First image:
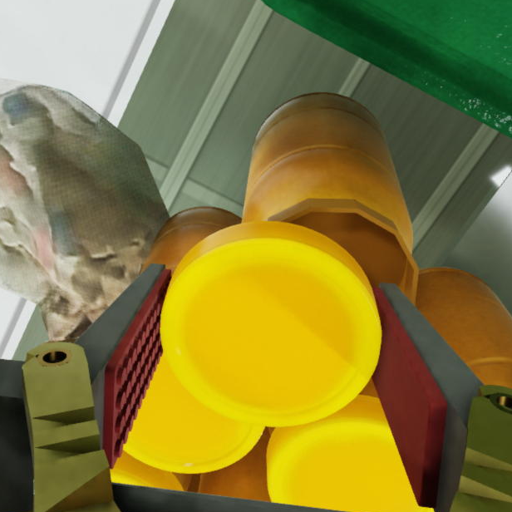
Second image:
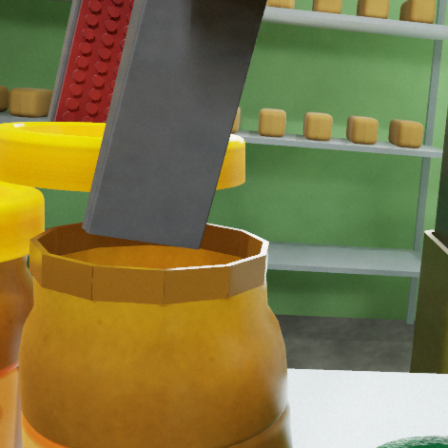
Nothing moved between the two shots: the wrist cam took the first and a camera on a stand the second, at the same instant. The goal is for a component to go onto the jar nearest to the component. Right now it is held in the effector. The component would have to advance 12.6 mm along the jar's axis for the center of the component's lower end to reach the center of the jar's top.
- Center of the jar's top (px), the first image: [329, 285]
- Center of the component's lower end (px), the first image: [268, 316]
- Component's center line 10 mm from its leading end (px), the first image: [268, 339]
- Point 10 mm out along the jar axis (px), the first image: [333, 305]
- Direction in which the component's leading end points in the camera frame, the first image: [0.11, -0.30, 0.95]
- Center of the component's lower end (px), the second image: [123, 175]
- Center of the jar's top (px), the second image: [156, 240]
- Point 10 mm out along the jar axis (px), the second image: [158, 197]
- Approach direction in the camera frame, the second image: [-0.09, 0.99, 0.14]
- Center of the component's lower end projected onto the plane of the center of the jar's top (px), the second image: [121, 225]
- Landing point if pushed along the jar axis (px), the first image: [268, 291]
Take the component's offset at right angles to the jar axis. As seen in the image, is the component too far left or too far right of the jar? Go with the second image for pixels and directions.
Too far left
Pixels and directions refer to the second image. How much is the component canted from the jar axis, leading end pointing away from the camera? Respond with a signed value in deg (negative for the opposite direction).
0
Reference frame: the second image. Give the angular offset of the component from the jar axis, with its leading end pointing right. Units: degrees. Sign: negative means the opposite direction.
1
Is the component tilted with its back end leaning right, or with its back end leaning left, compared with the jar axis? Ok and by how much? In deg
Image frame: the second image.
Left, 1°
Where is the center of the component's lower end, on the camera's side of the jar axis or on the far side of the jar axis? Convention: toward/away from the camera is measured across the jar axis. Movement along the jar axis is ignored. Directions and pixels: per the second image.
Far side
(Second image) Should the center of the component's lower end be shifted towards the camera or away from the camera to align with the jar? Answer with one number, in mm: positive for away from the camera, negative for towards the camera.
-16
